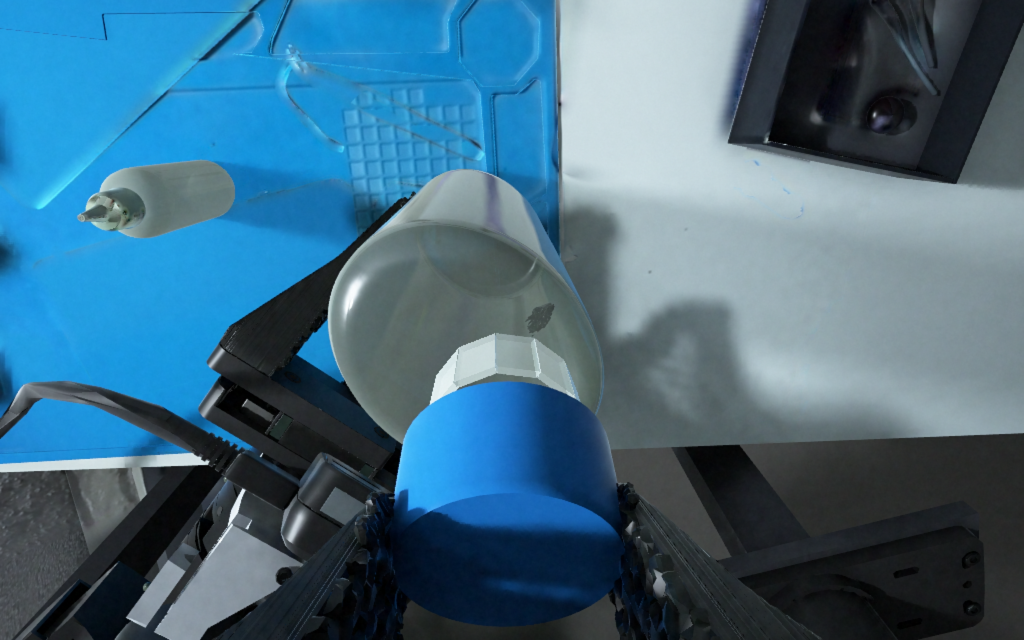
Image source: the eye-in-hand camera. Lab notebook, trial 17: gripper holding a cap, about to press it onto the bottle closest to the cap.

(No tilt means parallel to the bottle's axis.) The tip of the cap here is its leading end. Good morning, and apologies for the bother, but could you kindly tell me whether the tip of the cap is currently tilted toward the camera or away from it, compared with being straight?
Toward
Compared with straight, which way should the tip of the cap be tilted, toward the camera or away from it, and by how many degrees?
Away from the camera, 17°
